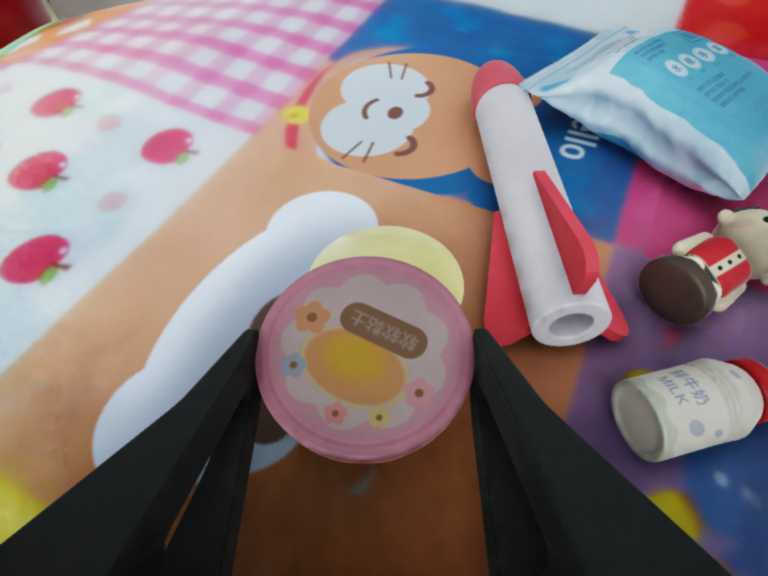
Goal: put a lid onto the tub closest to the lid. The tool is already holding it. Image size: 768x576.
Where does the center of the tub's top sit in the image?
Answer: (384, 281)

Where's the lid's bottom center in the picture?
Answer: (366, 357)

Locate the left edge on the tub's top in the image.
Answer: (305, 286)

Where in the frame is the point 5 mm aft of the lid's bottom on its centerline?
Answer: (365, 350)

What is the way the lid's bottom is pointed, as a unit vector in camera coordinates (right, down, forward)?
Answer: [0.01, 0.51, 0.86]

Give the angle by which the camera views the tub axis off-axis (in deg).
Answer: 38°

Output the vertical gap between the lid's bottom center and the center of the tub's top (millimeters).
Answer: 7 mm

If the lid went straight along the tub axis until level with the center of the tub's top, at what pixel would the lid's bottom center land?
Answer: (367, 370)

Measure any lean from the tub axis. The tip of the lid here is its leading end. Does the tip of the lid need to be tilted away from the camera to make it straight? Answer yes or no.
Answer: no

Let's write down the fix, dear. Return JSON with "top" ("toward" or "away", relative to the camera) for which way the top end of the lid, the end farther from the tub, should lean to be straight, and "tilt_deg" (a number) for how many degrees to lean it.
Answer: {"top": "away", "tilt_deg": 7}

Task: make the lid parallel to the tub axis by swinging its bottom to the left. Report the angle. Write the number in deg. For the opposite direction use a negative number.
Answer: 0

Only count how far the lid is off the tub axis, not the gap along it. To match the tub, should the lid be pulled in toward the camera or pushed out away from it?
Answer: Pushed out

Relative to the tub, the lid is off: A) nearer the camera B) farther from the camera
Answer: A
